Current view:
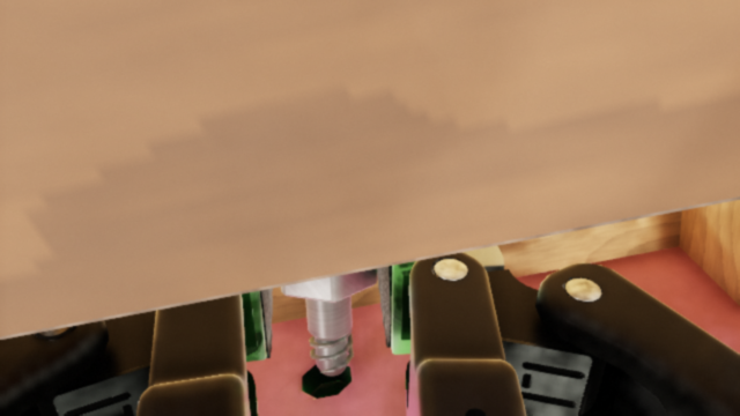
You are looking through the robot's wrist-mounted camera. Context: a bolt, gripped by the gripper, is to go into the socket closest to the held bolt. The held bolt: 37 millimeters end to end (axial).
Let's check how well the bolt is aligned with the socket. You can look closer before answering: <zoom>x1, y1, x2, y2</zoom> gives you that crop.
<zoom>260, 240, 430, 410</zoom>
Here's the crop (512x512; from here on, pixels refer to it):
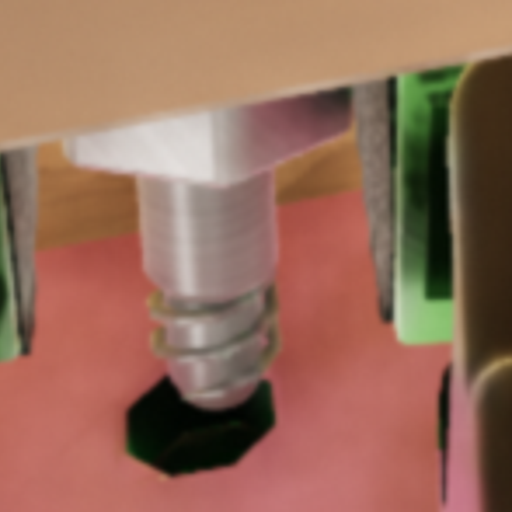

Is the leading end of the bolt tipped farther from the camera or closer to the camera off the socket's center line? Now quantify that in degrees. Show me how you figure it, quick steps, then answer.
Leading end at (218, 390)
20 mm back along its center line: (204, 155)
If it were straight, that would be at (166, 177)
The difference has a component of 15.9 px farther from the camera
At about 8.13 px/mm, that's 15.9 / 8.13 = 2.0 mm
Its back end leans asin(2.0 / 20) = 6° that way, so its leading end points closer to the camera
Answer: closer, 6°

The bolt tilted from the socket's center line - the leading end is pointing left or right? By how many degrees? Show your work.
Leading end at (218, 390)
20 mm back along its center line: (204, 155)
If it were straight, that would be at (166, 177)
The difference has a component of 43.1 px right
At about 14.2 px/mm, that's 43.1 / 14.2 = 3.0 mm
Its back end leans asin(3.0 / 20) = 9° that way, so its leading end points left
Answer: left, 9°

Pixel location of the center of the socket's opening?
(198, 410)

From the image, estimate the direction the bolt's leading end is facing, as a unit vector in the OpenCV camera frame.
[0.03, 0.93, 0.36]

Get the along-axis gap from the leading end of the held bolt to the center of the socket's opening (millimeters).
1.9 mm

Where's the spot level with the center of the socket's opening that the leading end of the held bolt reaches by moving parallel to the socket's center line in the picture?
(223, 409)
